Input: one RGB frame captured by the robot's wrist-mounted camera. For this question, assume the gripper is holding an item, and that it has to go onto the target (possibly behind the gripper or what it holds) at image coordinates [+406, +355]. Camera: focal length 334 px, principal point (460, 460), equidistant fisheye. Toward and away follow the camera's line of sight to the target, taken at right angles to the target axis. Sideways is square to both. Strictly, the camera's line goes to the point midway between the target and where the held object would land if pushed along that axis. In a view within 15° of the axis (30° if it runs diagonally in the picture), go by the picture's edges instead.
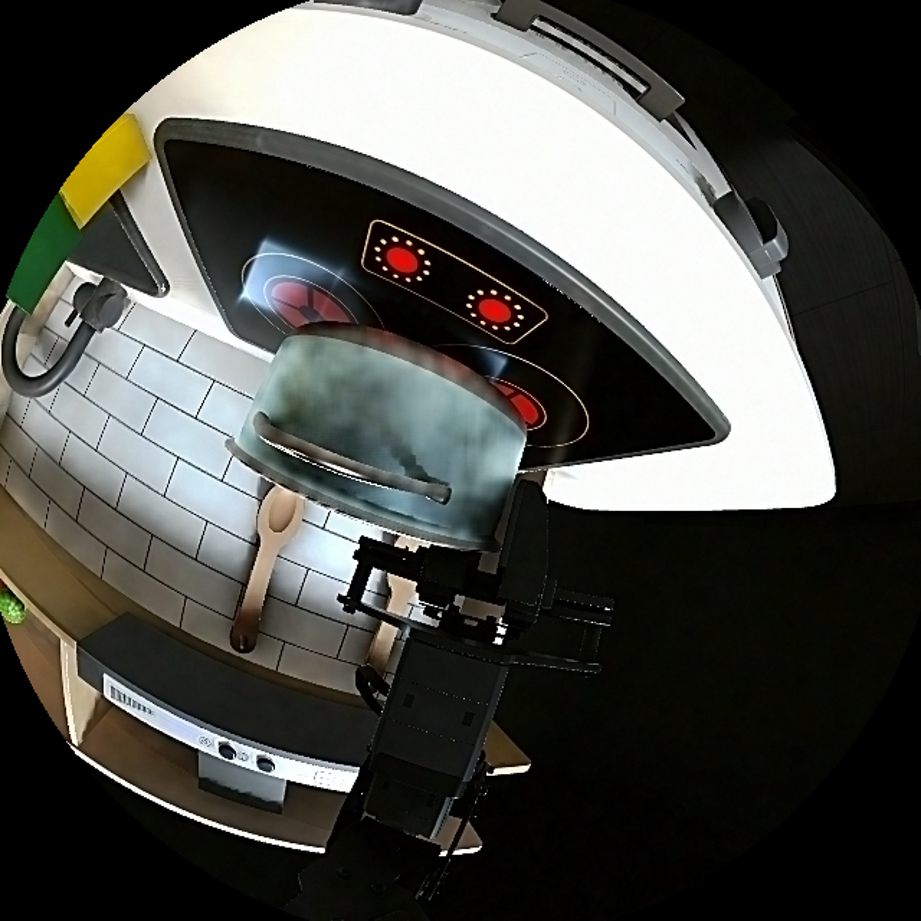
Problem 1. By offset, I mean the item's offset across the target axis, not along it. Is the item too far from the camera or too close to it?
Too close to the camera, by 22 mm.
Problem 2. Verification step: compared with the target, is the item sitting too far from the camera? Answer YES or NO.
NO
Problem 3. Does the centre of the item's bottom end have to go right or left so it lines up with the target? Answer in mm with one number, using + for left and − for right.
6
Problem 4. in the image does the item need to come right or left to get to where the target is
left
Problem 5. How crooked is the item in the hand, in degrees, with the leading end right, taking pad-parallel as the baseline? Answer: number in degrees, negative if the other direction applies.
7.1
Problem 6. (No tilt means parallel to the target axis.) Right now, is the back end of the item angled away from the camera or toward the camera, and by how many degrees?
Away from the camera, 9.0 degrees
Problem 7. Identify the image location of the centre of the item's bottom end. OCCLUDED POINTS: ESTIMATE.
(409, 379)
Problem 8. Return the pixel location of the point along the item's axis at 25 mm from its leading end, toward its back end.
(387, 433)
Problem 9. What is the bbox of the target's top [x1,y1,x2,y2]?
[159, 137, 720, 469]
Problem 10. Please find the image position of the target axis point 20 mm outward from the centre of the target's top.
(390, 388)
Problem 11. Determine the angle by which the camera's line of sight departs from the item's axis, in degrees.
75.8
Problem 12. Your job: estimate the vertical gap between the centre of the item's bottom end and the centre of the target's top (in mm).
21
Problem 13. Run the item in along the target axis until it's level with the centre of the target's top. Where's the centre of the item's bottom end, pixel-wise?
(427, 342)
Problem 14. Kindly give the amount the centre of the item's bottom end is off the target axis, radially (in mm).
23
